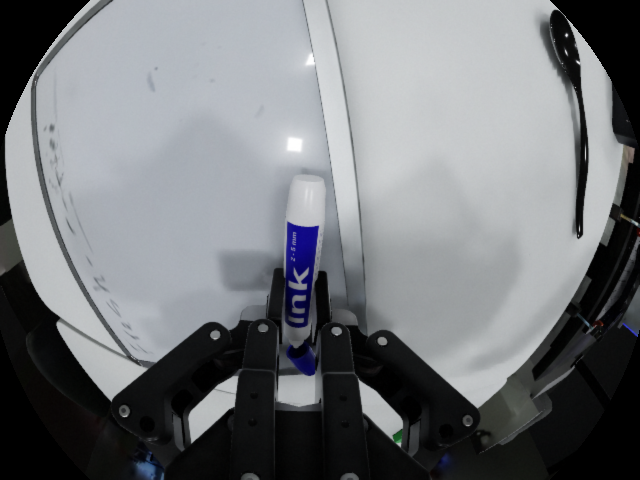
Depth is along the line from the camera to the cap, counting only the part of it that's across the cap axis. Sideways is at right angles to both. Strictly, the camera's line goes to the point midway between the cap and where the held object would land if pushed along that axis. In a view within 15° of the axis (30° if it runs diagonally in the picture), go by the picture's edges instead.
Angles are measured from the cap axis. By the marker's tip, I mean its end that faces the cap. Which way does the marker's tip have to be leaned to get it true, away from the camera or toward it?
Toward
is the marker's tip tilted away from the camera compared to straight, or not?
yes
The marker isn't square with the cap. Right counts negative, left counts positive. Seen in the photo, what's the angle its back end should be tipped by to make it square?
20°
